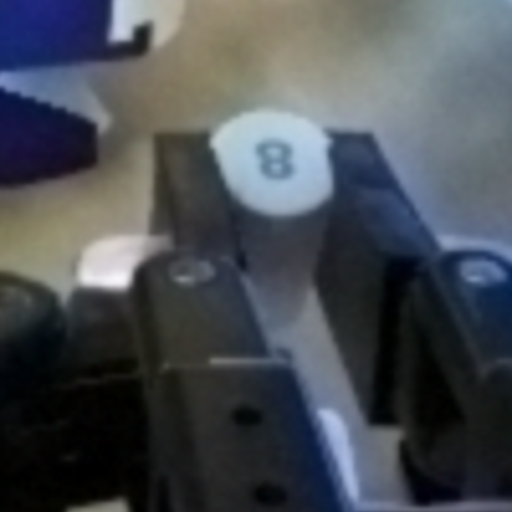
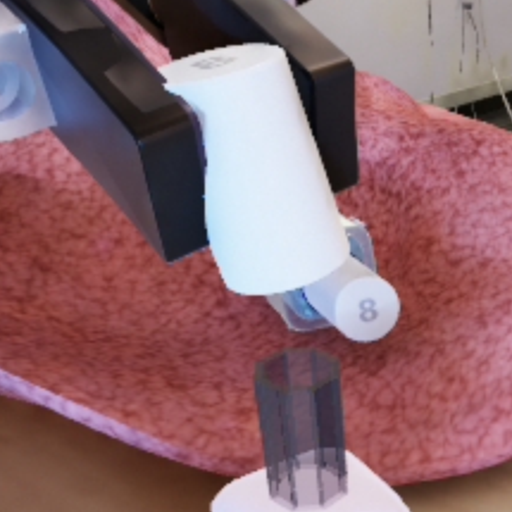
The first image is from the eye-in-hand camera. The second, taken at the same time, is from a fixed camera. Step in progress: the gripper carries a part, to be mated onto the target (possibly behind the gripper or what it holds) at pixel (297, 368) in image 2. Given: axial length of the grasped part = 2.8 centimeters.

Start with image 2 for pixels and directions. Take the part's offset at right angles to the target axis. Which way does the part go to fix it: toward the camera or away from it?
Away from the camera, 3 mm.
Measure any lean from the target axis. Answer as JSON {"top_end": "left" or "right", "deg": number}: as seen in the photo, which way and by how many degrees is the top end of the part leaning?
{"top_end": "left", "deg": 13}
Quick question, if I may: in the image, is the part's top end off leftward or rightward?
It is off 13° leftward.
